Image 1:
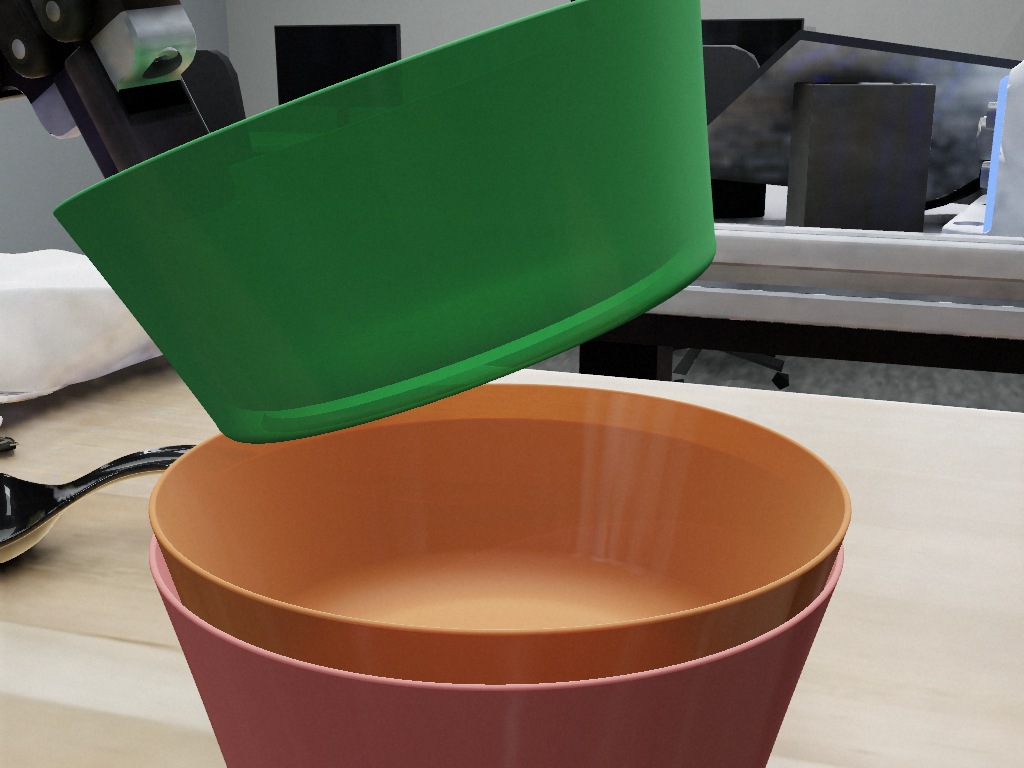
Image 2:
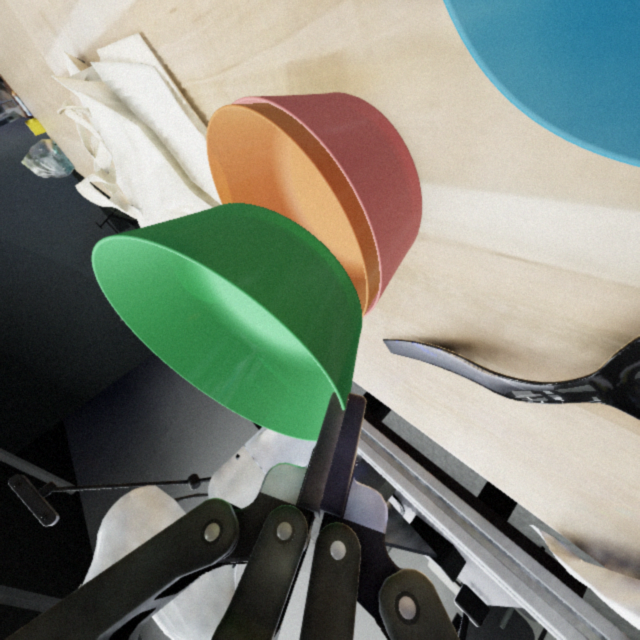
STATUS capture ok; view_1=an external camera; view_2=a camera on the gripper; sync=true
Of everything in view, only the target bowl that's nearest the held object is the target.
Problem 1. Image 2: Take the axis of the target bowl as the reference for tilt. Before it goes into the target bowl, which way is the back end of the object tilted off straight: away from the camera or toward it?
The back end is tilted 18° toward the camera.

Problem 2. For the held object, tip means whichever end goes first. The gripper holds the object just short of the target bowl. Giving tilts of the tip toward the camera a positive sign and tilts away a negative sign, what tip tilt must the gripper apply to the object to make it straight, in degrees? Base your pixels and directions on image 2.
+18°

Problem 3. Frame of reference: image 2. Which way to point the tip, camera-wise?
Toward the camera.

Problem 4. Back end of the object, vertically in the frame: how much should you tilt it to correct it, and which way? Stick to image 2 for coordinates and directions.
9°, up

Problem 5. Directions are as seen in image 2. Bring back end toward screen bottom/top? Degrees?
Toward screen top, 9°

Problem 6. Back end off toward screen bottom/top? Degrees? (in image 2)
Toward screen bottom, 9°

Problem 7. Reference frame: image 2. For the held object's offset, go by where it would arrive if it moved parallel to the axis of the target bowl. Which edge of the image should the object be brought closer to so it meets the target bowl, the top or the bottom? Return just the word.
top
